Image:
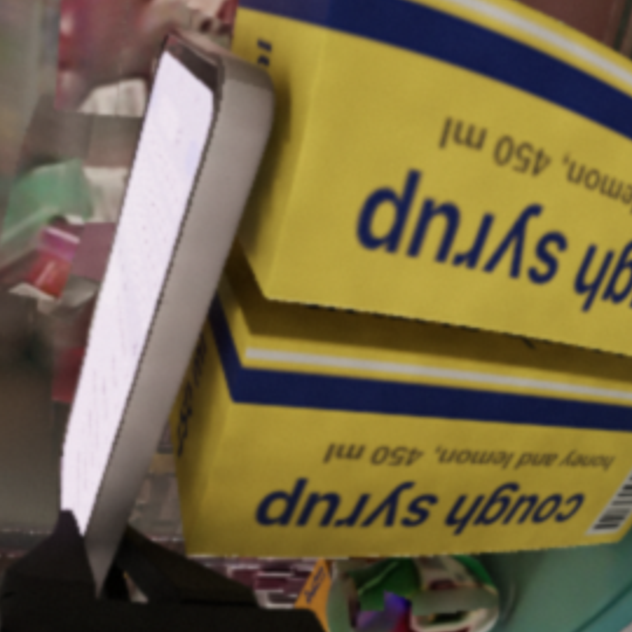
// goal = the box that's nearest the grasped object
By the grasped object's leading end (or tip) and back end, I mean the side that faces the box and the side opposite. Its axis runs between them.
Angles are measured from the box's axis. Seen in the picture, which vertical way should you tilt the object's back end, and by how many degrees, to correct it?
Down, 4.1°
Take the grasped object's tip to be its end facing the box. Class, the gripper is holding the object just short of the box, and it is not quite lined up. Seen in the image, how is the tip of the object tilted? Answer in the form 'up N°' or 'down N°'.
down 4.1°
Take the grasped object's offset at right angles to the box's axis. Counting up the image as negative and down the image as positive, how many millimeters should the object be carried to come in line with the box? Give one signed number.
+5 mm
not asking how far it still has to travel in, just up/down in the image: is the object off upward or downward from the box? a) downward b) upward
b
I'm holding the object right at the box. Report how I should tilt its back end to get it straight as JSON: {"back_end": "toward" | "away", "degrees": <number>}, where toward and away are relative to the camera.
{"back_end": "away", "degrees": 6.0}
